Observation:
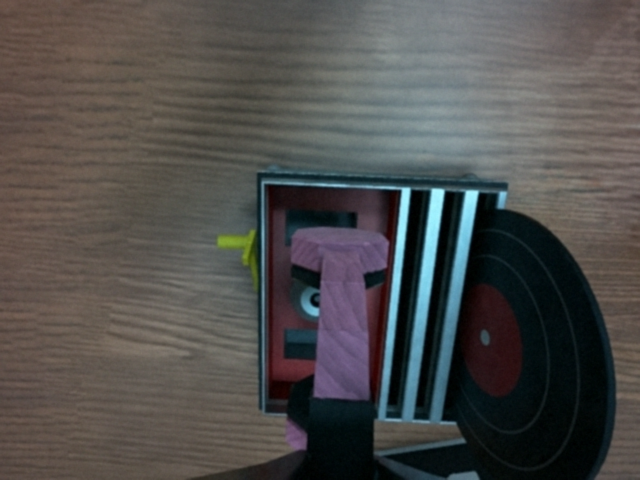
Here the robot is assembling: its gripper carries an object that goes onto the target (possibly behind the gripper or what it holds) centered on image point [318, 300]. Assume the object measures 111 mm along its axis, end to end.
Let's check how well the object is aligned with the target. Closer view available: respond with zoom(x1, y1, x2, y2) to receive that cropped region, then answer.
zoom(200, 210, 470, 480)
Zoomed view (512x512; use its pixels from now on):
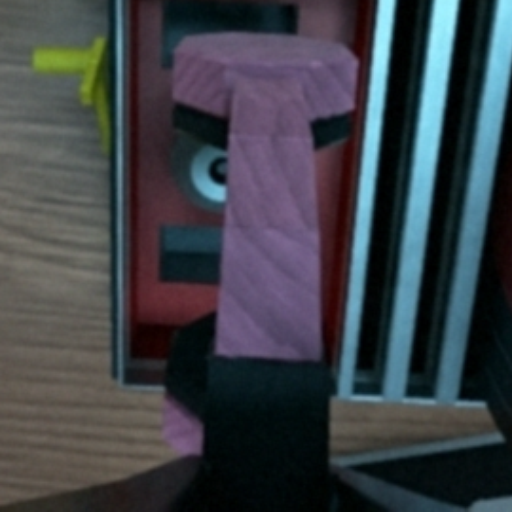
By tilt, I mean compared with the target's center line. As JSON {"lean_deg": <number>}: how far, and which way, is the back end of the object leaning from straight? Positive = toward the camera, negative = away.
{"lean_deg": 5}
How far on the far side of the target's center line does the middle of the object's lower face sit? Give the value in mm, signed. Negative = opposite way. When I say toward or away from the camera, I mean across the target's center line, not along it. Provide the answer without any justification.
2
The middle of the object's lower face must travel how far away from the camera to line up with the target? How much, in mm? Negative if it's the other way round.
-2
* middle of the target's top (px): (223, 171)
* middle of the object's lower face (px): (253, 208)
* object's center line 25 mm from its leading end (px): (253, 248)
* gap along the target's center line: 21 mm
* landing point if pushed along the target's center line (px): (252, 178)
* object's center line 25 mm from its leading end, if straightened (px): (254, 255)
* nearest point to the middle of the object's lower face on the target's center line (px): (221, 201)
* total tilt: 5°
